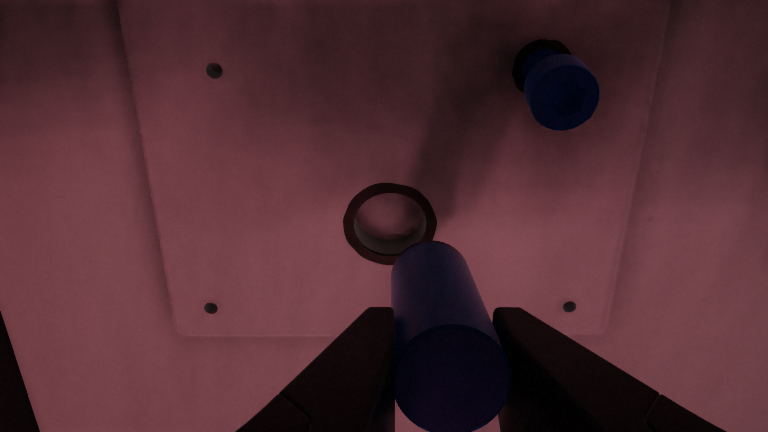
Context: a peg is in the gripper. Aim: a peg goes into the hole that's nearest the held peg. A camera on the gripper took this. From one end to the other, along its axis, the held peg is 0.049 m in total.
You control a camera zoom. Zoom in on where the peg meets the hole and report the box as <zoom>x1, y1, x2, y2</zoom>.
<zoom>210, 52, 590, 432</zoom>
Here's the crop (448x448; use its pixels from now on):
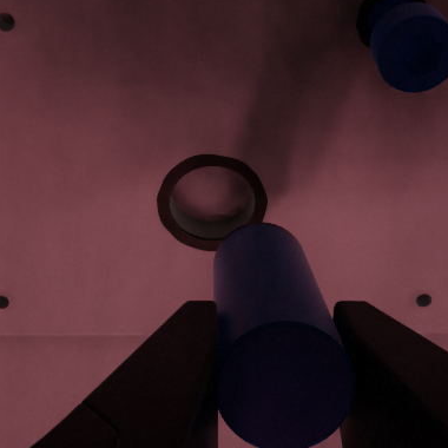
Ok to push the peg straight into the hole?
Not yet. Swing the peg's back end 18 deg further from the camera, pivoting on its leading end. Move the peg 8 mm to the left and 1 mm further from the camera. Then guide it straight in.
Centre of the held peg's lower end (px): [259, 266]
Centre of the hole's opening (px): [212, 204]
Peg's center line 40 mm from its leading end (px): [277, 356]
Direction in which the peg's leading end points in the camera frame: [0.01, -0.19, 0.98]
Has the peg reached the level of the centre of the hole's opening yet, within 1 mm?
No
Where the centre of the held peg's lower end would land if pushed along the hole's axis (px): [251, 198]
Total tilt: 18 deg
